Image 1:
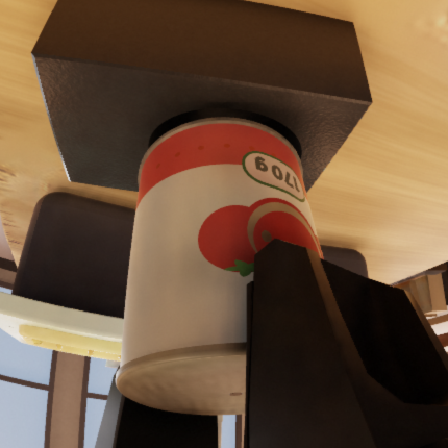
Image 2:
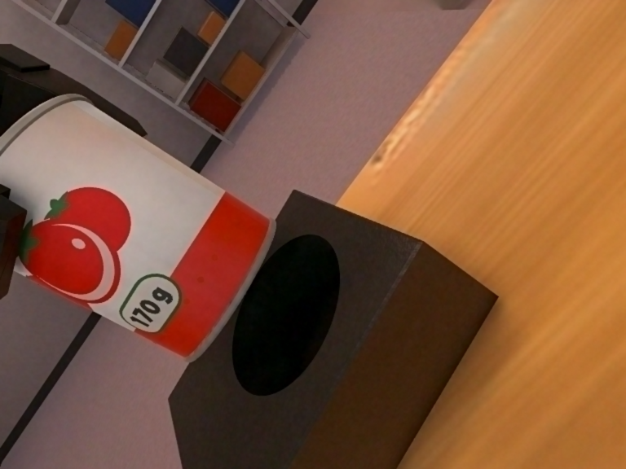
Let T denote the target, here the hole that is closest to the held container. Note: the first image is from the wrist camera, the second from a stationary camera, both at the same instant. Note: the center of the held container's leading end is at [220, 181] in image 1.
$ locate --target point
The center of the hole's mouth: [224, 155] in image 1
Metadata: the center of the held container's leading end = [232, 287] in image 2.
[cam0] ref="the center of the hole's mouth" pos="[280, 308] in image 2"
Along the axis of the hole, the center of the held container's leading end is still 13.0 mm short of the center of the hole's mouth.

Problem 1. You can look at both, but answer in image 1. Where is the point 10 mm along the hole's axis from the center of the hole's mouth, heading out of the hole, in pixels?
[223, 184]

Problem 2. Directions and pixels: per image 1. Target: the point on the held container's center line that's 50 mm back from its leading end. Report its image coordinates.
[232, 354]

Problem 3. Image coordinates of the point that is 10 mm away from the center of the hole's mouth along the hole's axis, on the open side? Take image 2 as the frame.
[252, 296]

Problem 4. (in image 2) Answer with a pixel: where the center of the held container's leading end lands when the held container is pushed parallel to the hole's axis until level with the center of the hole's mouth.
[268, 303]

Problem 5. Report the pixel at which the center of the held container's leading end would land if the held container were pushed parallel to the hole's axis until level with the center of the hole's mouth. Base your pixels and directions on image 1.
[222, 143]

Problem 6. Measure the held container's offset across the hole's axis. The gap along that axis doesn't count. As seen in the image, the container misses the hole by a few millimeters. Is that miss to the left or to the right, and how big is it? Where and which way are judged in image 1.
To the left, 0.8 mm

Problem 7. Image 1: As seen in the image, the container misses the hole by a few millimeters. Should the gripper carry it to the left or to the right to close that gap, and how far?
To the right, 0.8 mm

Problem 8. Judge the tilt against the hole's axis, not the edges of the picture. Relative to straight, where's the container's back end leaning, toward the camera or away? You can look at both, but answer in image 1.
It's leaning toward the camera.

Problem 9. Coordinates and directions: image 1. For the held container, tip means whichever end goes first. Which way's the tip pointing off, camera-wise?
Away from the camera.

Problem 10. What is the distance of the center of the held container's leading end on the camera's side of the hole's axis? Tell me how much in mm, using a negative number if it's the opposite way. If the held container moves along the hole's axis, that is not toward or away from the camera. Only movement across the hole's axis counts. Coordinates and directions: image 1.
7.2

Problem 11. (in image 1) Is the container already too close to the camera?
Yes

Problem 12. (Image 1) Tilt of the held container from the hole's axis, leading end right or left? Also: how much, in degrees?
left, 4 degrees

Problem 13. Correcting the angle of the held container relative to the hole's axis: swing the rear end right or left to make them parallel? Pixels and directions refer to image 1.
left
